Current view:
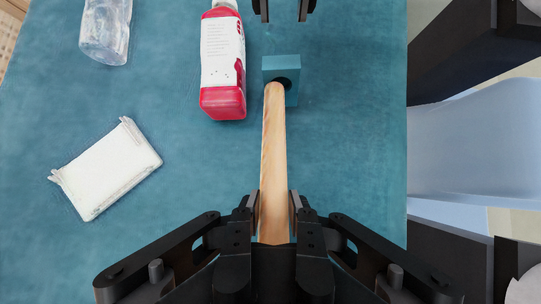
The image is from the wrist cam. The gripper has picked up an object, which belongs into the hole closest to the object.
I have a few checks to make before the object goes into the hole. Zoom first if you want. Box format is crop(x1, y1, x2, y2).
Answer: crop(230, 50, 330, 150)
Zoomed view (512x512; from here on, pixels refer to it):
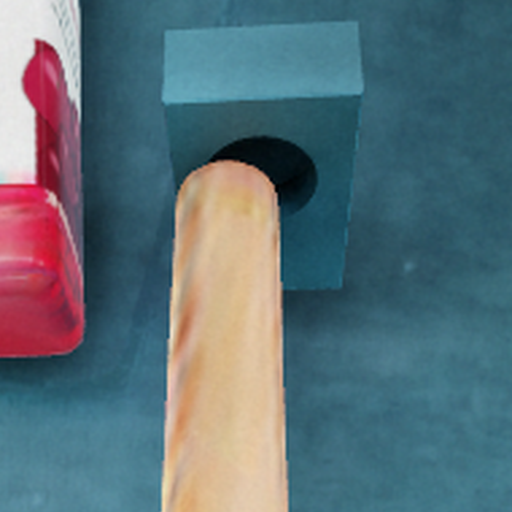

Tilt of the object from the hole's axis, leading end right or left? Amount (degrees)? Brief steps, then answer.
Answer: Leading end at (227, 201)
50 mm back along its center line: (226, 350)
If it were straight, that would be at (226, 365)
The difference has a component of 0.4 px right
At about 4.28 px/mm, that's 0.4 / 4.28 = 0.1 mm
Its back end leans asin(0.1 / 50) = 0° that way
So: 0 degrees

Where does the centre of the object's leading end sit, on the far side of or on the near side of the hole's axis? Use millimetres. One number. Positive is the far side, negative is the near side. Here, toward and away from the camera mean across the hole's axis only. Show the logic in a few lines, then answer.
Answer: Leading end at (227, 201), hole at (259, 182)
Gap along the axis ≈ 2.2 mm
Pushed straight in, it lands at (227, 194)
Its miss has a component of 10.8 px to the far side
Scale that way ≈ 2.9 px/mm
Offset = 10.8 / 2.9 = 3.7 mm
So: 3.7

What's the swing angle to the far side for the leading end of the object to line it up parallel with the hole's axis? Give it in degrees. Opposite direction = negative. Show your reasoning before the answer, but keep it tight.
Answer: Leading end at (227, 201)
50 mm back along its center line: (226, 350)
If it were straight, that would be at (226, 365)
The difference has a component of 13.5 px to the near side
At about 2.44 px/mm, that's 13.5 / 2.44 = 5.5 mm
Its back end leans asin(5.5 / 50) = 6° that way, so its leading end points to the far side
So: -6
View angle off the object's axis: 40 degrees
